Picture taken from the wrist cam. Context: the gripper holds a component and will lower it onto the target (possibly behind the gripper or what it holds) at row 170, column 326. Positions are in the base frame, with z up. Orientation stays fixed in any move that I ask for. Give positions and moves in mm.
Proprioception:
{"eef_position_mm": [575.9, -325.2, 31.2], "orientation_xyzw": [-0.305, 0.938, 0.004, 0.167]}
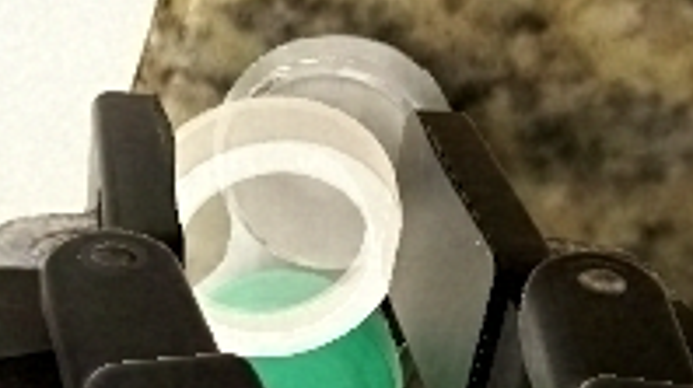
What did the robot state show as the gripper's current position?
[575.9, -325.2, 31.2]
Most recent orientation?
[-0.305, 0.938, 0.004, 0.167]
